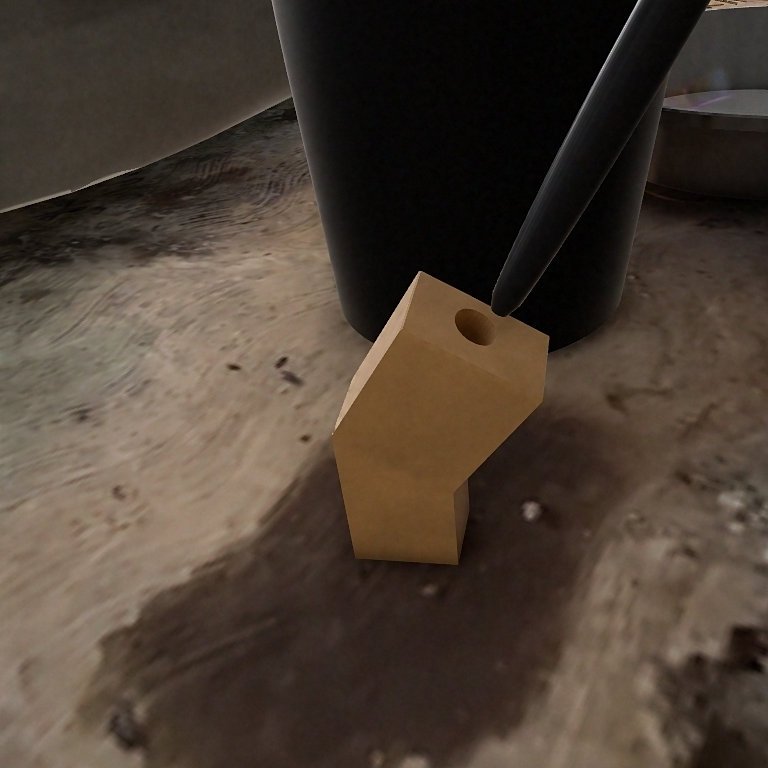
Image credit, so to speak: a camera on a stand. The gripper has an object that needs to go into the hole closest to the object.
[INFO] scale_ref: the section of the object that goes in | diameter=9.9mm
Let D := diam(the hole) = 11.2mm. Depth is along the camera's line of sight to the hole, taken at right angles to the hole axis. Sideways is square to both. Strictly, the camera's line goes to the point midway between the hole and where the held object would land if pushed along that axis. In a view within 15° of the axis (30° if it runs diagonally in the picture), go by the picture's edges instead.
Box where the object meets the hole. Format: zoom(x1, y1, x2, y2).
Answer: zoom(370, 140, 660, 430)
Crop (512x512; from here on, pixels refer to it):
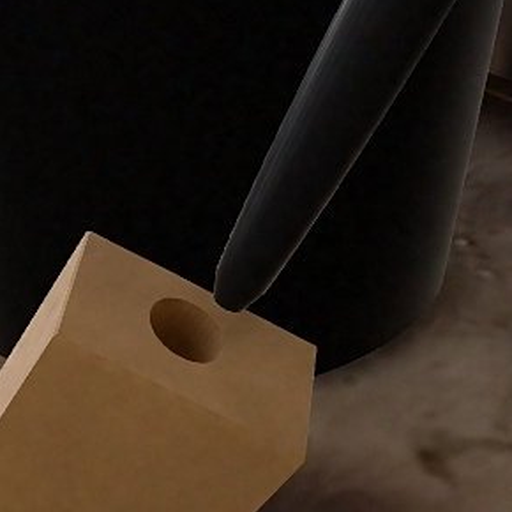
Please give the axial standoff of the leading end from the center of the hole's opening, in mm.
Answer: 9
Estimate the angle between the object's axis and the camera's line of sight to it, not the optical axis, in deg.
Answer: 63.7
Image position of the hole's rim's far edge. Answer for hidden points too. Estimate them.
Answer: [202, 309]
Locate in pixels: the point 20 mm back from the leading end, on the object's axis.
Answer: [303, 169]
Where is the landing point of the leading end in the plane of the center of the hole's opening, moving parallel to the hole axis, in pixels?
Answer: [194, 345]
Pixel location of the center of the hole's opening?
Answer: [187, 329]
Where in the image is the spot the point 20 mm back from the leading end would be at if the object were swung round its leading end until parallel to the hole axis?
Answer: [314, 191]
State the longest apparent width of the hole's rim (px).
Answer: 84
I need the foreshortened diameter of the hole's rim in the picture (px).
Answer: 52
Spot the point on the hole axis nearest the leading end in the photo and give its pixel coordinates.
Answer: [220, 286]
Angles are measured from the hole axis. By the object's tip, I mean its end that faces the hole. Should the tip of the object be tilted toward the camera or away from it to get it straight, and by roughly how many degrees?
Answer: Away from the camera, 9.4°
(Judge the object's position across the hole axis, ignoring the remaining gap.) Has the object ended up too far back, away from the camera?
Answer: No
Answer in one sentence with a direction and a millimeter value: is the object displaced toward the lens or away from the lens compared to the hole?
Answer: It is displaced 2 mm toward the lens.
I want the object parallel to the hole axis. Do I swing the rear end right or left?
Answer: Right
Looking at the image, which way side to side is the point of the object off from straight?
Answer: Right
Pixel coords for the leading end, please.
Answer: [228, 302]
